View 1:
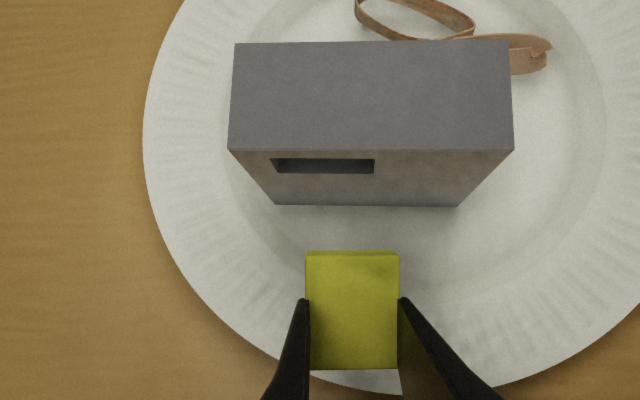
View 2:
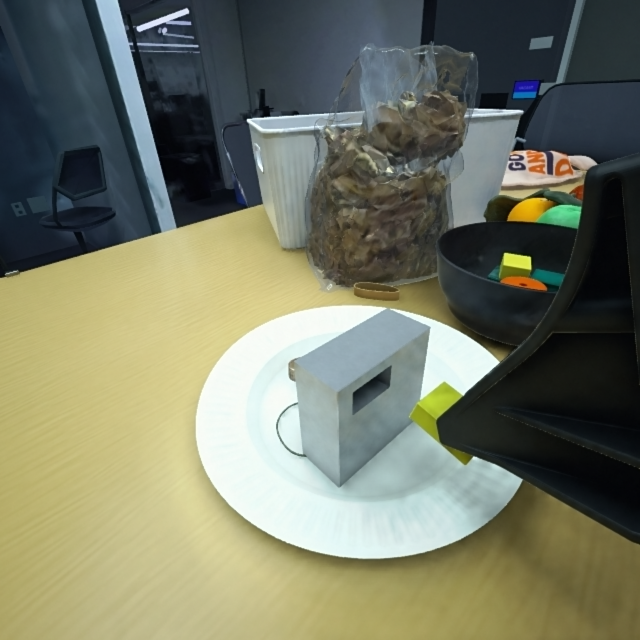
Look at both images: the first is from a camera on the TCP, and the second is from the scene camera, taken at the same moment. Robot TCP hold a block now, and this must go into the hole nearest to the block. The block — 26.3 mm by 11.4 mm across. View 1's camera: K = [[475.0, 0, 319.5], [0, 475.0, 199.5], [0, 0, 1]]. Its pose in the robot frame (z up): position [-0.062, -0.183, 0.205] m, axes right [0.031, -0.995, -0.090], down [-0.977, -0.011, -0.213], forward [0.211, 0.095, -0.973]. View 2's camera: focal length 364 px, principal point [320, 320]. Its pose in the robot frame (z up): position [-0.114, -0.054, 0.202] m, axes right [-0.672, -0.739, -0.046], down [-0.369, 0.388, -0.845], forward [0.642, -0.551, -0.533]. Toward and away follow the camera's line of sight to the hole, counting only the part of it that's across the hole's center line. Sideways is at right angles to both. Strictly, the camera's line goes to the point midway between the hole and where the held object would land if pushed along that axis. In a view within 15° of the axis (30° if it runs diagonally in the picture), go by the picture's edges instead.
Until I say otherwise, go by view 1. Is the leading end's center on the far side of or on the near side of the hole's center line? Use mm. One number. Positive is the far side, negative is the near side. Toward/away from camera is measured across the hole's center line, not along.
-6.8
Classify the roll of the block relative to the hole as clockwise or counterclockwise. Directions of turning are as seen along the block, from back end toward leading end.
clockwise
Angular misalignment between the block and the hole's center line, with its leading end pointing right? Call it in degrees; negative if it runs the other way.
-1
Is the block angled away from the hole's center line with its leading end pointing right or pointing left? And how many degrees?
1° left
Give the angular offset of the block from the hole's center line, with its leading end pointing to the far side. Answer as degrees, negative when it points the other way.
-14
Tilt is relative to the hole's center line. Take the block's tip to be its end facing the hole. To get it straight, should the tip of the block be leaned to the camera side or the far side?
Lean it 14° to the far side.
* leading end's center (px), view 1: [350, 252]
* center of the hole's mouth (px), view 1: [323, 166]
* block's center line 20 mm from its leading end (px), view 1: [350, 321]
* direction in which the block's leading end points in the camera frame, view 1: [0.00, -1.00, -0.03]
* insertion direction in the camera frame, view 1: [0.03, -0.98, 0.21]
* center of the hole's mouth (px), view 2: [372, 389]
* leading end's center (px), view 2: [426, 398]
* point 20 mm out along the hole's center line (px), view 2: [402, 409]
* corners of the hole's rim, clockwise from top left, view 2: [352, 392], [391, 364], [389, 387], [352, 415]
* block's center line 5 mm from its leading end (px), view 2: [435, 404]
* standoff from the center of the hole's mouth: 27.4 mm
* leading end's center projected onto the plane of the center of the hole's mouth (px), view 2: [383, 372]
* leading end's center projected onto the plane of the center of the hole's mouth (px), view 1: [352, 160]
